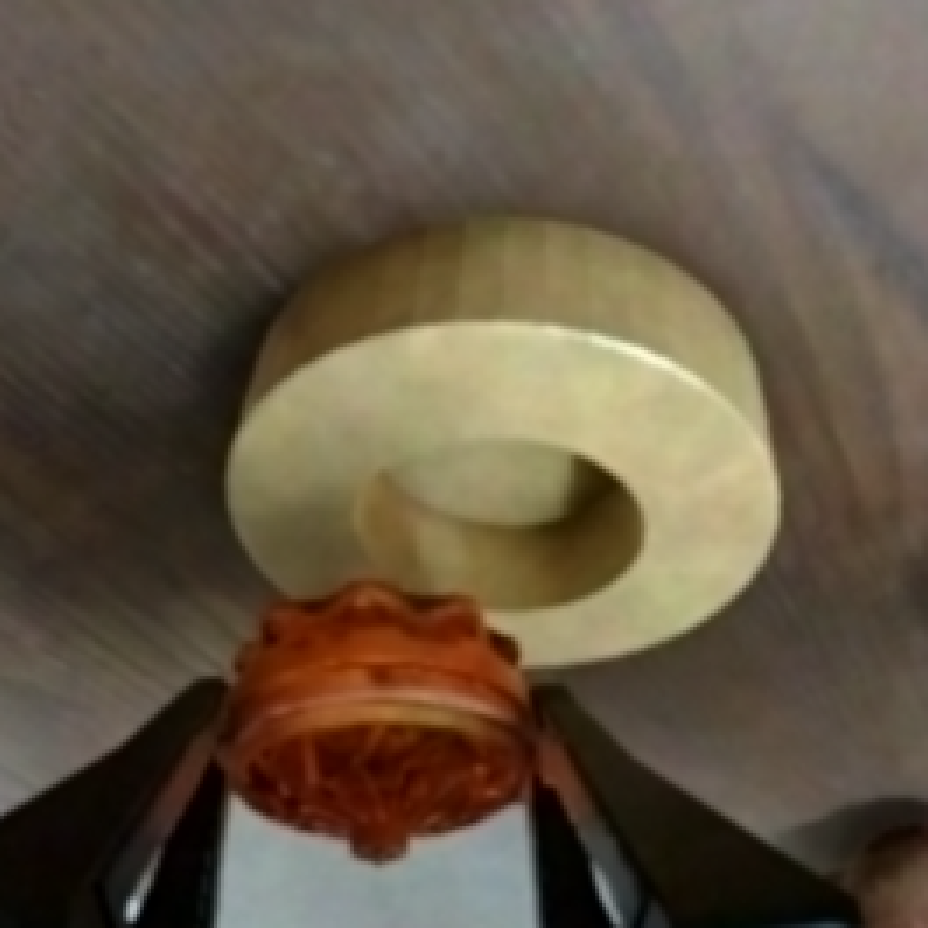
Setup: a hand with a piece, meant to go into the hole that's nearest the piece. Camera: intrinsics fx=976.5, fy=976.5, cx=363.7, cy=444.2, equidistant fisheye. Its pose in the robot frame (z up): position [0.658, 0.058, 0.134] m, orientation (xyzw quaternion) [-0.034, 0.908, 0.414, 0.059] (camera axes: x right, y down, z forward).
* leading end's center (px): (377, 664)
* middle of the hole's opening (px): (499, 534)
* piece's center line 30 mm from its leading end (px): (378, 822)
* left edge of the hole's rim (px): (354, 520)
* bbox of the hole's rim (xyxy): [355, 436, 646, 612]
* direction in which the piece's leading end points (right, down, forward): [0.00, -0.70, 0.71]
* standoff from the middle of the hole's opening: 26 mm
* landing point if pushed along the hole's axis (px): (395, 542)
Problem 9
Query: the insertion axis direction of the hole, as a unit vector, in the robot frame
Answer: [0.00, 0.00, -1.00]
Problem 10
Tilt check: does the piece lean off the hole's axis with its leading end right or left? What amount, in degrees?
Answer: left, 8°
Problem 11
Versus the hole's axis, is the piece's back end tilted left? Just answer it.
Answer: no
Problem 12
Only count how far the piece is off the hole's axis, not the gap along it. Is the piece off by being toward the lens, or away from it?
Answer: Away from the lens, 6 mm.
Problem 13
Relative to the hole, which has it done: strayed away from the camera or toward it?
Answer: away
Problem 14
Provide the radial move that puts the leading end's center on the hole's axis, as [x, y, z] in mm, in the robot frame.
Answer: [-19.2, -6.2, 0.0]
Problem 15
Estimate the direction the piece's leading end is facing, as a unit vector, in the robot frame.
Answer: [0.13, 0.08, -0.99]
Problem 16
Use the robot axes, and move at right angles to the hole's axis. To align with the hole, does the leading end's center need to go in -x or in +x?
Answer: -x
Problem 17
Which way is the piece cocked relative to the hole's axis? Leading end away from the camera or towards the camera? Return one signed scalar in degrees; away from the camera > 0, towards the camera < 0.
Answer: 4
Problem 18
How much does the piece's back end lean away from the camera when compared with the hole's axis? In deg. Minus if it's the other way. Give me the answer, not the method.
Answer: -4
